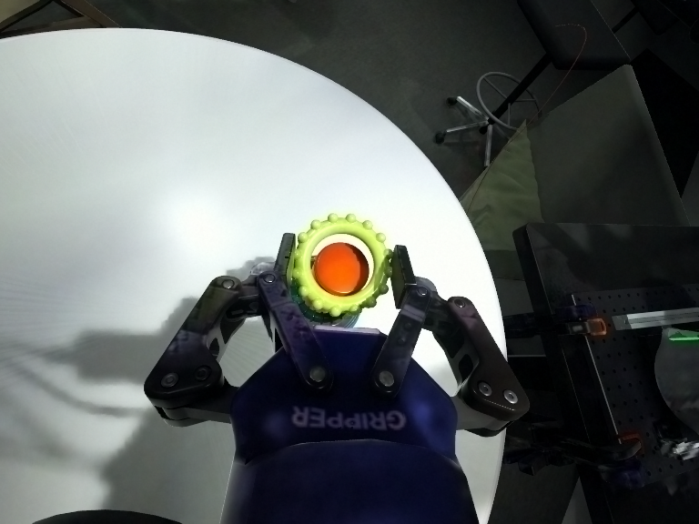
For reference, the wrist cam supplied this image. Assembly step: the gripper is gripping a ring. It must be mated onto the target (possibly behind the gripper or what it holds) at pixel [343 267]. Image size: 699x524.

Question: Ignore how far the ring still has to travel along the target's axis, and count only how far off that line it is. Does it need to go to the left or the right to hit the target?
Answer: right

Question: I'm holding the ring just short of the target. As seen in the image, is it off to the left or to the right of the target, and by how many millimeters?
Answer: To the left, 3.1 mm

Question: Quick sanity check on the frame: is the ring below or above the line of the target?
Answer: Below

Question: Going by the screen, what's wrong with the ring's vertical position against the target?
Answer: It's low

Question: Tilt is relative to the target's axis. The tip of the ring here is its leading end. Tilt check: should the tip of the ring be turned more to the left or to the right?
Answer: left

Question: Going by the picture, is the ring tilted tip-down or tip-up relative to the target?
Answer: tip-up

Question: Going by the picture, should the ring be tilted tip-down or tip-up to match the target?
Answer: tip-down

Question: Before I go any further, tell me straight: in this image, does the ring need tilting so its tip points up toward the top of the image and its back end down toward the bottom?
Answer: No
